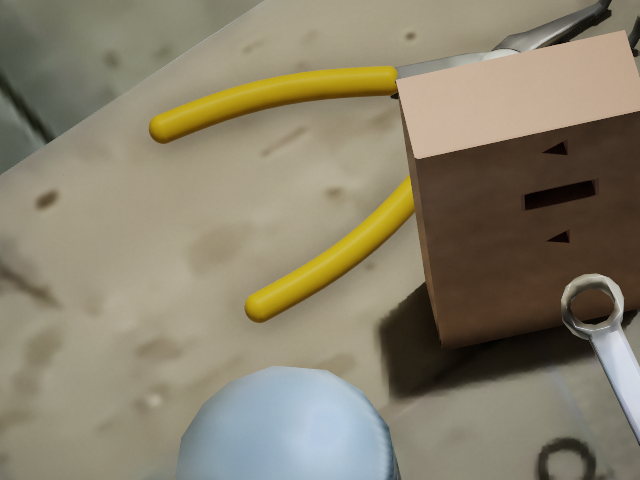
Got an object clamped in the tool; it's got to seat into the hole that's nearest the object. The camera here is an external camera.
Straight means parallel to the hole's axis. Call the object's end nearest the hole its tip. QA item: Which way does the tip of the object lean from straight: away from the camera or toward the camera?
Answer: The tip leans 9° toward the camera.

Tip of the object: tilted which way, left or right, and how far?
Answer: 9° to the left

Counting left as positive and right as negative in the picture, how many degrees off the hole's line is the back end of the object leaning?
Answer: -9°

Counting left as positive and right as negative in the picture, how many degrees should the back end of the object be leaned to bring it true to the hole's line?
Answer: 9°

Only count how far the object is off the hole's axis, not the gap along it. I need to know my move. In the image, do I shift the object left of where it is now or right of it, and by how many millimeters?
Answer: Right of it, 1 mm

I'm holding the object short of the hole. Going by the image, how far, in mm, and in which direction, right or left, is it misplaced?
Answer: 1 mm, left

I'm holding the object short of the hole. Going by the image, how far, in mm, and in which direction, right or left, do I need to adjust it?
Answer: 1 mm, right
